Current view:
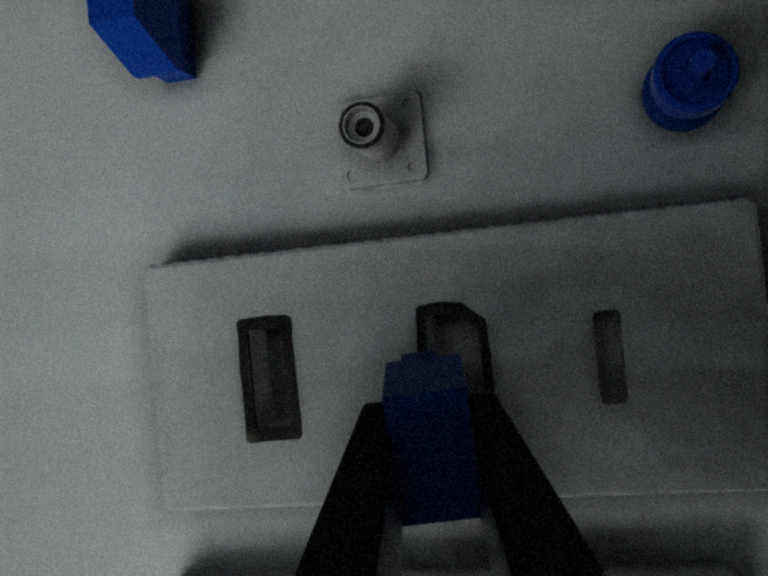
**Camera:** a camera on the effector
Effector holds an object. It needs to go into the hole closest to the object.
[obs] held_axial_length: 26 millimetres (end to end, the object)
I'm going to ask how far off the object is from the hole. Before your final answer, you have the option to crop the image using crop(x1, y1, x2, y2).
crop(360, 250, 600, 490)
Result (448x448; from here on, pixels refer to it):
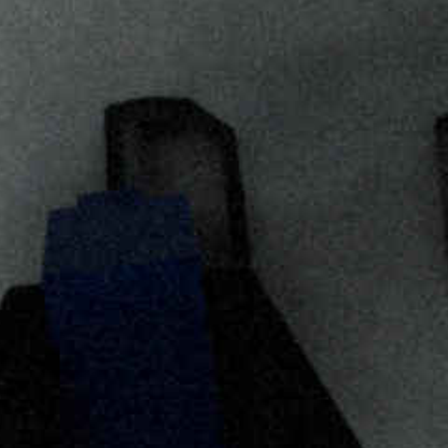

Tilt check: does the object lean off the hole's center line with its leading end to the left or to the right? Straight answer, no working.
Left

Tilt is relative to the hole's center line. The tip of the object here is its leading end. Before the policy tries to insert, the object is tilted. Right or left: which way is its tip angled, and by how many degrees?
Left, 10 degrees

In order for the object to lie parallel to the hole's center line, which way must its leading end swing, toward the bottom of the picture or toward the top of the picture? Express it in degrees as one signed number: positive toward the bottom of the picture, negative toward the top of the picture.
13

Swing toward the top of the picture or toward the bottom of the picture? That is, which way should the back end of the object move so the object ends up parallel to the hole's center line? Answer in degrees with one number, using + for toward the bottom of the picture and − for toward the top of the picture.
-13

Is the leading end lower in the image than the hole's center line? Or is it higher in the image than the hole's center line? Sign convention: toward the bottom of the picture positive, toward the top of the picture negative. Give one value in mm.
5.4

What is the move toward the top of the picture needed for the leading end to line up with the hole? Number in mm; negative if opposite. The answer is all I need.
5.4

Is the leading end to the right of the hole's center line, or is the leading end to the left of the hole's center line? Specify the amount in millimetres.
3.7 mm left

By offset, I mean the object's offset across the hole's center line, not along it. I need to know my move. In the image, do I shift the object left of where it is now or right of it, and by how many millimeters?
Right of it, 3.7 mm
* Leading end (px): (130, 269)
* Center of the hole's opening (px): (174, 210)
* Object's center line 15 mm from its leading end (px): (134, 333)
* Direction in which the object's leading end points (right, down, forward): [0.04, -0.23, 0.97]
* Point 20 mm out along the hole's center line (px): (143, 234)
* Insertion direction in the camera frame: [0.22, 0.00, 0.97]
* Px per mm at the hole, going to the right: 10.0
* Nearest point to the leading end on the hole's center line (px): (168, 215)
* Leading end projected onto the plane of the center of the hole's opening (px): (138, 263)
